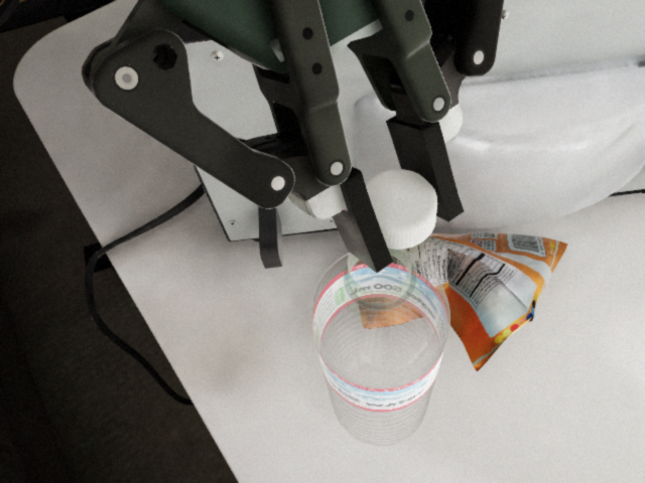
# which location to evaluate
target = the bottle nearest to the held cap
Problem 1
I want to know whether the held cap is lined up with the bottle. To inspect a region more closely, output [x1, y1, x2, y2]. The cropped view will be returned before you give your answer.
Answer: [290, 150, 500, 360]
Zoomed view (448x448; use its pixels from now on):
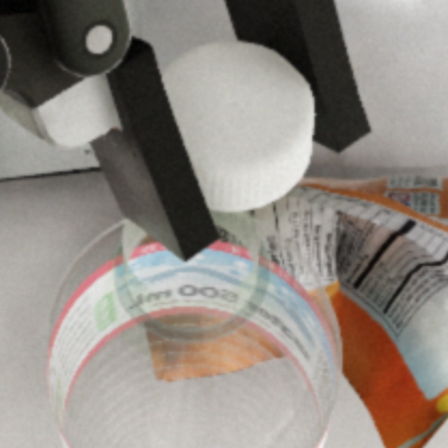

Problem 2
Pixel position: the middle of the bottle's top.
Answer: (190, 268)

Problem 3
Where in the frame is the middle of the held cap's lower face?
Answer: (229, 141)

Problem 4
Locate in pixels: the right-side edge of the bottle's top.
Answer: (270, 271)

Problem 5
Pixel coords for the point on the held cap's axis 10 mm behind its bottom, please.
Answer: (230, 107)

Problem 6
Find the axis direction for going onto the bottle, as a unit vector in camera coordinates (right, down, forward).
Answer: [0.09, 0.51, 0.85]

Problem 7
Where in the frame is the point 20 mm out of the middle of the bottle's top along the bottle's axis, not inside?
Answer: (190, 213)

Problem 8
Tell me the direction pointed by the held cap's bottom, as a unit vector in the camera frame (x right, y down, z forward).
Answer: [0.10, 0.51, 0.85]

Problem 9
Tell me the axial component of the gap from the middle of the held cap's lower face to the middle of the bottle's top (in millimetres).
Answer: 22.4 mm

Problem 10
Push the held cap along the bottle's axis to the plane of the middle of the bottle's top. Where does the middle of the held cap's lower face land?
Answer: (225, 207)

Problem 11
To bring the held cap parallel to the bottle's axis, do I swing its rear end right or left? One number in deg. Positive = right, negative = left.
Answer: 1

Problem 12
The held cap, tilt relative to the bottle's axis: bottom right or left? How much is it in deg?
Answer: right, 1°

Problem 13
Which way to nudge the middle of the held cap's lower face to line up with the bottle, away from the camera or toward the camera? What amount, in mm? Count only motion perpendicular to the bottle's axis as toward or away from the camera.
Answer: toward, 13.0 mm

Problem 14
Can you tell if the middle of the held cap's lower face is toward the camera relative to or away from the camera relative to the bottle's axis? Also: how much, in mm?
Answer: away, 13.0 mm
